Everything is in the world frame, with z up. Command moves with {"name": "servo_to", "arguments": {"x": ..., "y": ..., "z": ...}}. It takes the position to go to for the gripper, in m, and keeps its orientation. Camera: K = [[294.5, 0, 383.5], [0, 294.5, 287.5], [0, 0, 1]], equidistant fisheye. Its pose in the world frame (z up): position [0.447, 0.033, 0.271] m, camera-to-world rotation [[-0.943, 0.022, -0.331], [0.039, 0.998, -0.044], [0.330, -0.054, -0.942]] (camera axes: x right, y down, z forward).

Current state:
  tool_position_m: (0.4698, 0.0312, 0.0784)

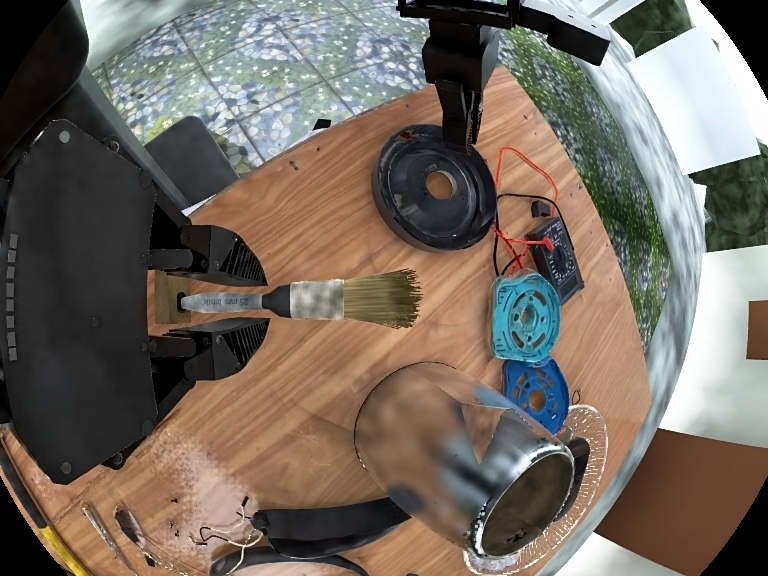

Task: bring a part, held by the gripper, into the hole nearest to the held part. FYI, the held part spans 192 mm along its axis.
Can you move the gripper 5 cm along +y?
{"name": "servo_to", "arguments": {"x": 0.4698, "y": 0.0812, "z": 0.0784}}
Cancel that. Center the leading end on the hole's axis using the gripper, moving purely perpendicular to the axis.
{"name": "servo_to", "arguments": {"x": 0.4699, "y": 0.0306, "z": 0.0785}}
